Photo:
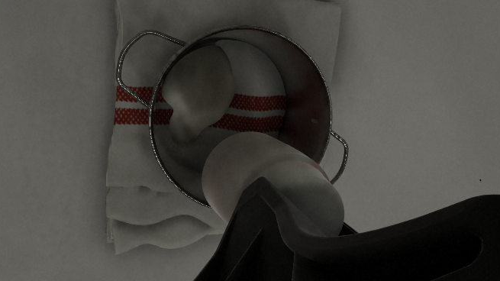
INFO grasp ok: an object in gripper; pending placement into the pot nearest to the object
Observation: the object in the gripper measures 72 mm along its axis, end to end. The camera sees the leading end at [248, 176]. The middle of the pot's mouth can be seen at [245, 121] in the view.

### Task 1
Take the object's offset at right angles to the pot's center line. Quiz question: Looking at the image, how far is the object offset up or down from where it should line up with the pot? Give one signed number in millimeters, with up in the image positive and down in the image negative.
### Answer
-26 mm
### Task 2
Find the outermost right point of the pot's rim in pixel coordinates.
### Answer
[328, 117]
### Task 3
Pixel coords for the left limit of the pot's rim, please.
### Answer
[151, 125]
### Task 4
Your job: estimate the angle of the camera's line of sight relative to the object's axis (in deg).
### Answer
22
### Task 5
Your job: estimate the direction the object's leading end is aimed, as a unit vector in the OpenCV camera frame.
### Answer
[-0.28, -0.15, 0.95]
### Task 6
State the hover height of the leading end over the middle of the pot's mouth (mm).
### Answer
11
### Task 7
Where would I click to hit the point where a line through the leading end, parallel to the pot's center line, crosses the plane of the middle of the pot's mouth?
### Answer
[242, 171]
